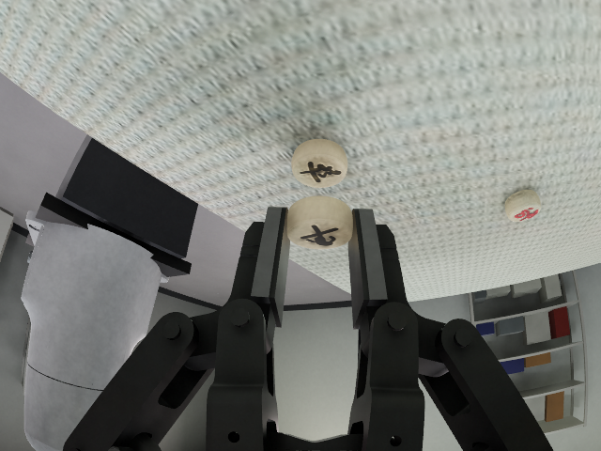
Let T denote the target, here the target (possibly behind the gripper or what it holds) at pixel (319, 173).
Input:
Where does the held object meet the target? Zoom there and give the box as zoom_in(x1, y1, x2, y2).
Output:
zoom_in(250, 100, 400, 250)
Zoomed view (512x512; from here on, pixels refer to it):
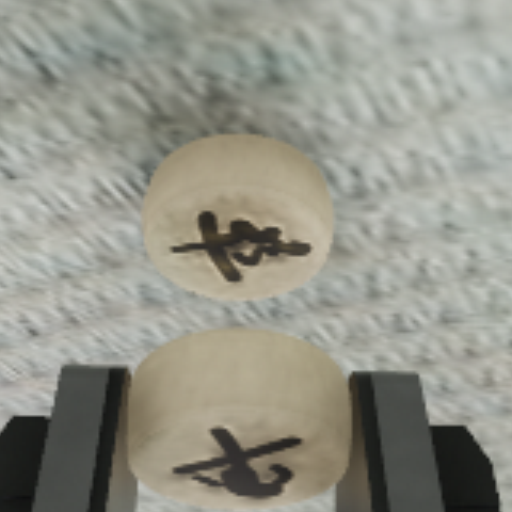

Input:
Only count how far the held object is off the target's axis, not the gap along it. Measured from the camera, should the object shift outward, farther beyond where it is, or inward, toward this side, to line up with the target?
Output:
Outward

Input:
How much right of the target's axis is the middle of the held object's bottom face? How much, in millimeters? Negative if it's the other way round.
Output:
0.6

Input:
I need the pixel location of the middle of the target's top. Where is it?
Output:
[237, 253]

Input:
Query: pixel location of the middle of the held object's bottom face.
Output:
[239, 382]

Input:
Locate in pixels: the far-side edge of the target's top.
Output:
[236, 304]

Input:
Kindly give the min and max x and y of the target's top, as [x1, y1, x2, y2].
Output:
[145, 193, 328, 304]

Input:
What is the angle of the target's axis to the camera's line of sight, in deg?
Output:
53 deg

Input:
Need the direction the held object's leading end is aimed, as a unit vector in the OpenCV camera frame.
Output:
[0.04, -0.88, 0.47]

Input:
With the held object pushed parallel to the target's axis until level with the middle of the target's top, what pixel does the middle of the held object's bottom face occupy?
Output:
[242, 221]

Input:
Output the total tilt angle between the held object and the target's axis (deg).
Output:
1 deg
